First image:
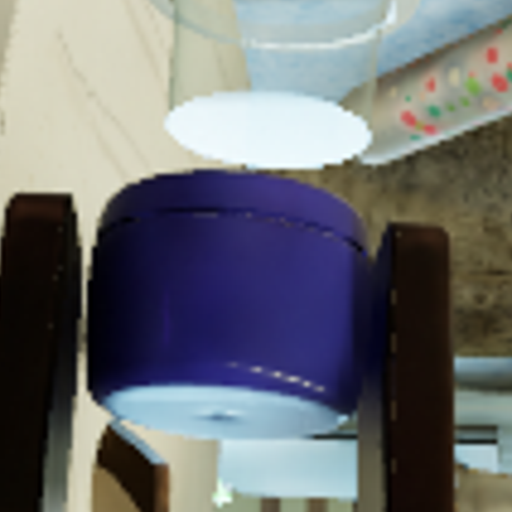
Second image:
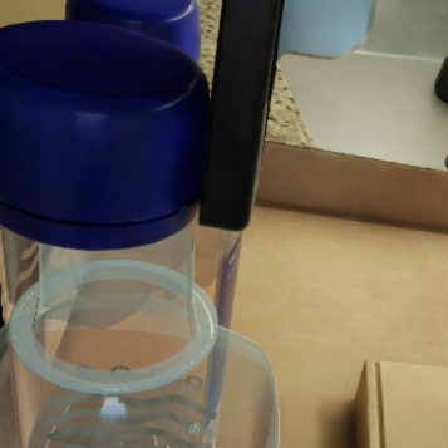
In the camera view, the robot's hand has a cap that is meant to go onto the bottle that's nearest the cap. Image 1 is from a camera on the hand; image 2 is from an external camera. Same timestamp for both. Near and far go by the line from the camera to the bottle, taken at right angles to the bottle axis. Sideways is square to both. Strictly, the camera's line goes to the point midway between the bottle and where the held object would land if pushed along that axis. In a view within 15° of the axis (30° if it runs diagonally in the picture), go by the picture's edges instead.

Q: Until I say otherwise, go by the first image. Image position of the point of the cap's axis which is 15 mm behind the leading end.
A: (225, 351)
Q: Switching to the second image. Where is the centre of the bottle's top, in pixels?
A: (119, 237)
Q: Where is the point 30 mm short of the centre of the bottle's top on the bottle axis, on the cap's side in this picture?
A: (121, 67)
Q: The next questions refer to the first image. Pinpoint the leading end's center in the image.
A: (235, 222)
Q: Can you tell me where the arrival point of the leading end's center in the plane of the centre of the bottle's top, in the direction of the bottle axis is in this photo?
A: (241, 141)
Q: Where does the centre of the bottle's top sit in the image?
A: (268, 133)
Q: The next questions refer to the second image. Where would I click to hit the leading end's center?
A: (94, 196)
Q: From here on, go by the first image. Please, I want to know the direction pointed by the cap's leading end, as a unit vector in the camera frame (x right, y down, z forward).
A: [0.05, -0.93, 0.37]
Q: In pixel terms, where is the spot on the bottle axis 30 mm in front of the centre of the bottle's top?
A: (248, 398)
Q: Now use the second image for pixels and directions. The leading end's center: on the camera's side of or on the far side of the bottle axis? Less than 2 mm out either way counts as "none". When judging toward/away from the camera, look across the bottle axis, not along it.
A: Camera's side
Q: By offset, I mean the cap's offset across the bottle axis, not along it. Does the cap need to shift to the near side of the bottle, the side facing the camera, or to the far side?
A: far
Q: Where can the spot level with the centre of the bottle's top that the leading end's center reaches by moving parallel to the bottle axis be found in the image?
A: (95, 246)
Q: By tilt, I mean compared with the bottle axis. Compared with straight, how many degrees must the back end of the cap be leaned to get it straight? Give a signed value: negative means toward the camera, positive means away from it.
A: -4°
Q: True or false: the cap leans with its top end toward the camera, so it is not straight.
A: False
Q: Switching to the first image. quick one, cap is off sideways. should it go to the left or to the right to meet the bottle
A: to the right
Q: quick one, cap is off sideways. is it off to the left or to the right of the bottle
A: to the left
